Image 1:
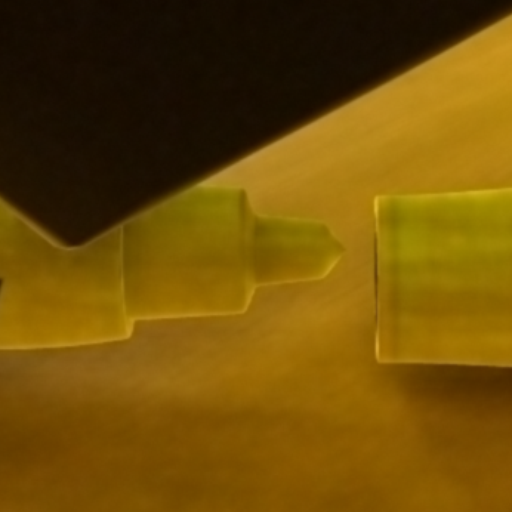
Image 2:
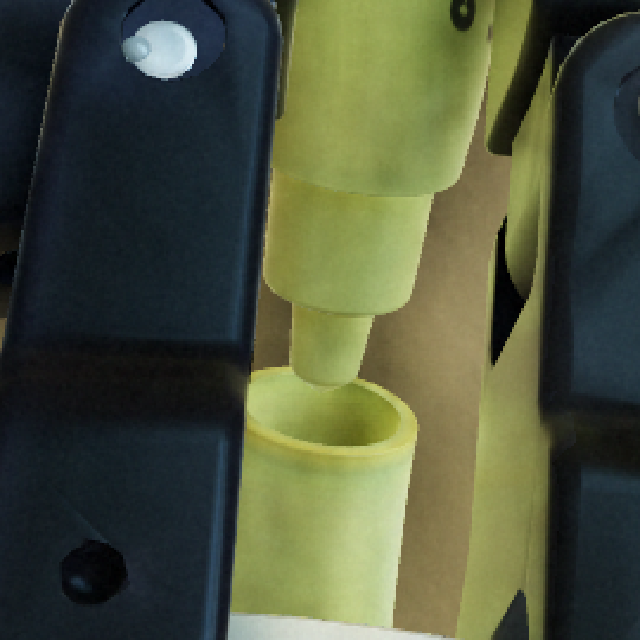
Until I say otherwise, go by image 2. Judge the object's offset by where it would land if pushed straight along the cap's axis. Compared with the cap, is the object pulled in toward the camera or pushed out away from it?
Pulled in
